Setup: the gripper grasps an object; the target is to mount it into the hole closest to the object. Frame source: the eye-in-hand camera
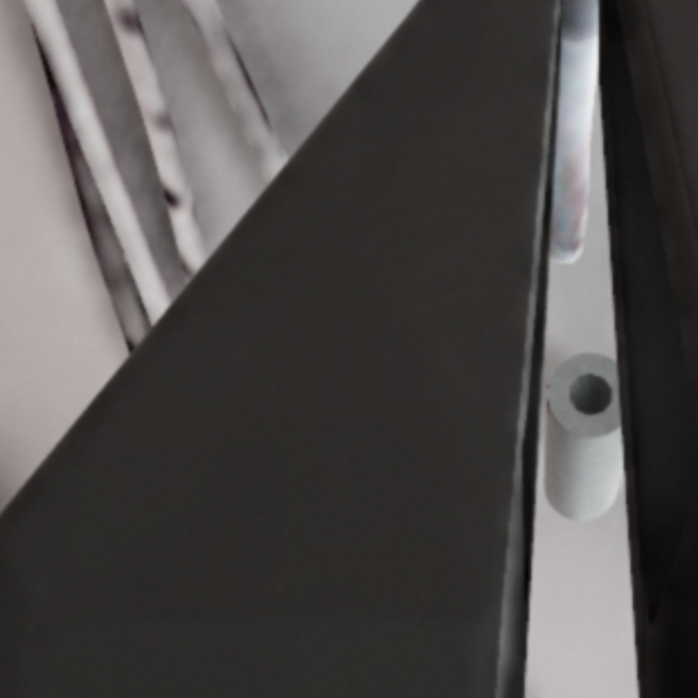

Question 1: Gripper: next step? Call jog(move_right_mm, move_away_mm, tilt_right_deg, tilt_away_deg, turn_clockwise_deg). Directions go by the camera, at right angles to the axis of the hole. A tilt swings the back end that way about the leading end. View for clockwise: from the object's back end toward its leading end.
jog(5.3, -5.6, 1, 0, 0)

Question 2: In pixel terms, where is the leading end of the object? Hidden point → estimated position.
(564, 247)

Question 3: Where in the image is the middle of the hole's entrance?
(590, 394)

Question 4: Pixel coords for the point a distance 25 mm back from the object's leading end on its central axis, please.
(566, 148)

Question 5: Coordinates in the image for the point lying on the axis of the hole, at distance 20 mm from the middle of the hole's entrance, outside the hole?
(596, 342)

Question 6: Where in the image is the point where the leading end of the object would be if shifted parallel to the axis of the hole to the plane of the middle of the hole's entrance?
(558, 354)

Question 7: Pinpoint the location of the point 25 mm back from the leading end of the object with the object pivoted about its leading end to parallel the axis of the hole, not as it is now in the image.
(569, 150)

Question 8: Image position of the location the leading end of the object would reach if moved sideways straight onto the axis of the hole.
(602, 291)
